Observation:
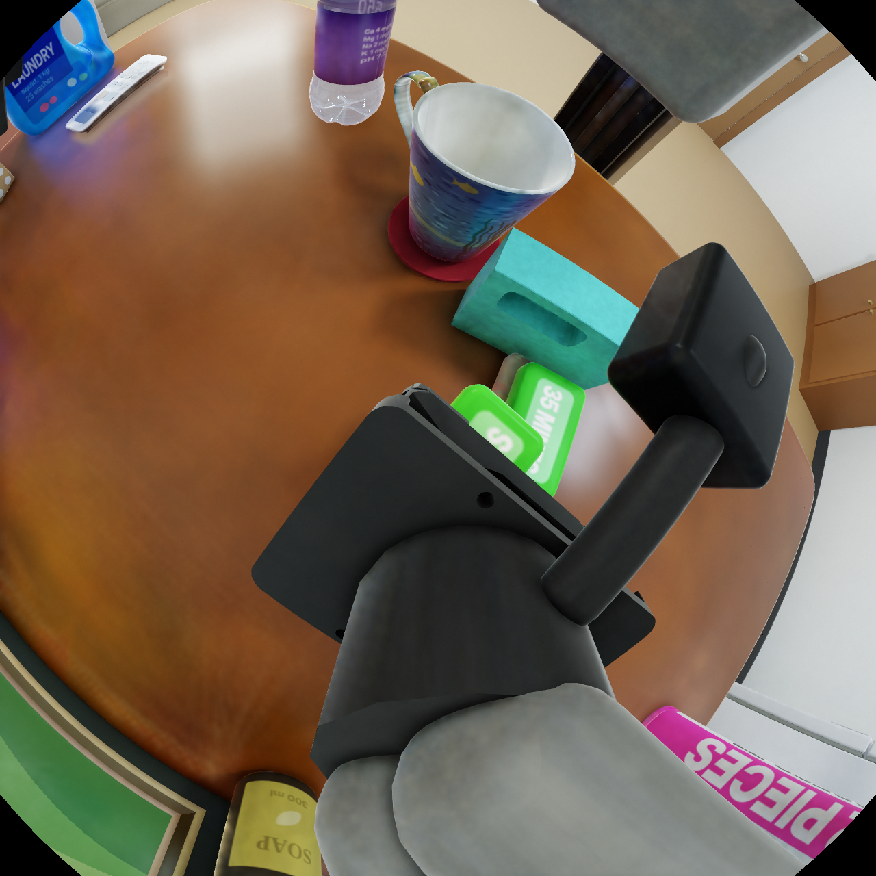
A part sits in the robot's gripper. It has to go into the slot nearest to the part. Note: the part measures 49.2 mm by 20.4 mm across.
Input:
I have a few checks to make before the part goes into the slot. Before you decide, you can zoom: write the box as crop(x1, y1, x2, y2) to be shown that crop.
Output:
crop(390, 170, 710, 490)
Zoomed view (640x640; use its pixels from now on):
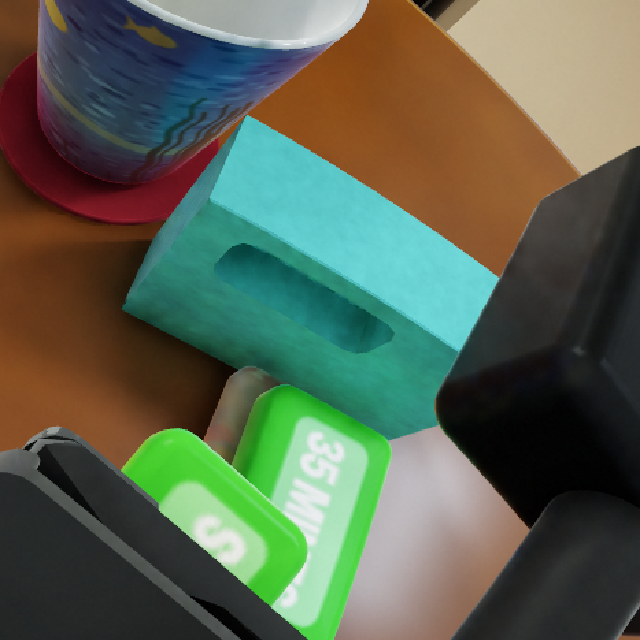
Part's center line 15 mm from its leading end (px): [205, 528]
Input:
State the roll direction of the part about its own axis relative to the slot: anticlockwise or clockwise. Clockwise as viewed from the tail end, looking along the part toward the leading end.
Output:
Anticlockwise
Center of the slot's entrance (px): [304, 301]
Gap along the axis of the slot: 61 mm
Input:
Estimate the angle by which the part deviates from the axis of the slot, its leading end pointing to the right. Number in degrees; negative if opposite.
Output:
+18.1
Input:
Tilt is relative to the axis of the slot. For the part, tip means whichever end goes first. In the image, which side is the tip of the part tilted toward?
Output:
Right
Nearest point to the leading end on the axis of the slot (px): [234, 491]
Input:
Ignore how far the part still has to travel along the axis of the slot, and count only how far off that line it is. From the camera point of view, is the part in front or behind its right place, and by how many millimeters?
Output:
In front, 11 mm
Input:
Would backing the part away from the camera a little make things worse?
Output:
No
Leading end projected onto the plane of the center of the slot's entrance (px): [314, 284]
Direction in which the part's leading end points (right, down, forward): [0.64, -0.77, -0.01]
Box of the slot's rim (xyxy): [206, 237, 403, 357]
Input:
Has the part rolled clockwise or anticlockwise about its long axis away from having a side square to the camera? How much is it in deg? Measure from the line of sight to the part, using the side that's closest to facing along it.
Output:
Clockwise, 13.3°
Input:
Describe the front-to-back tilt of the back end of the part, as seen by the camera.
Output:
Leaning away from the camera
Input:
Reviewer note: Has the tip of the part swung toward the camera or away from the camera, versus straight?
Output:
The tip has swung 6.8° toward the camera.
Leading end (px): [243, 481]
